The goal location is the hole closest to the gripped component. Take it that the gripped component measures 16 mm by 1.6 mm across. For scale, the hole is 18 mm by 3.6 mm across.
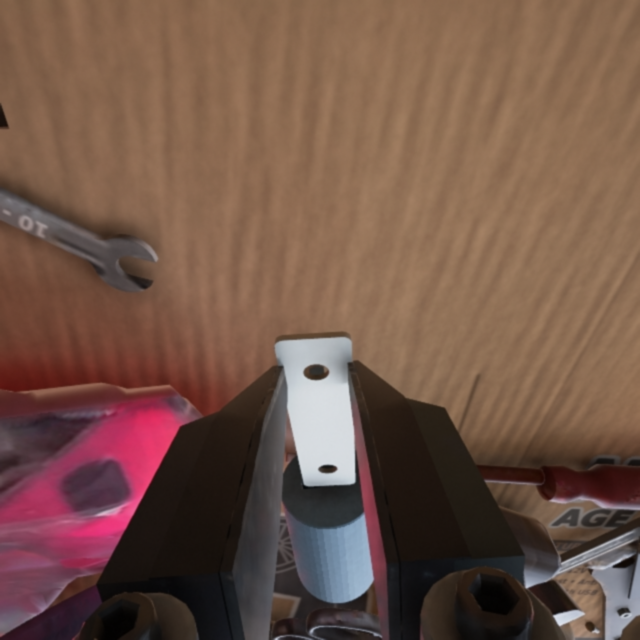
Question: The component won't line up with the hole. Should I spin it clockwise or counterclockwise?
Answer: Spin it 4° counterclockwise.

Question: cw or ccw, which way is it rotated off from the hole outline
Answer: cw

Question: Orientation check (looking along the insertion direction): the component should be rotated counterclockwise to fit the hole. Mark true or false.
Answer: True

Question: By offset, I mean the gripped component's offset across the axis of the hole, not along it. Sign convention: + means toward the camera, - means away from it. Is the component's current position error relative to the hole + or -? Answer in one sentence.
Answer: The error is +.

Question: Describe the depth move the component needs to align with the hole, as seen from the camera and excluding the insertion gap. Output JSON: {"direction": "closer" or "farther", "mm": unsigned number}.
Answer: {"direction": "farther", "mm": 6.1}

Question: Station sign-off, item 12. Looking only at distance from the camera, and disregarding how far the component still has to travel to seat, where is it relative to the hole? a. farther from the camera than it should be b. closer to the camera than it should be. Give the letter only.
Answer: b

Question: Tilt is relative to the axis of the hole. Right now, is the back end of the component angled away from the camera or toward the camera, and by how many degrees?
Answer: Toward the camera, 11 degrees

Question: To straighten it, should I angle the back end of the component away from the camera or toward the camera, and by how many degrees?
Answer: Away from the camera, 11 degrees
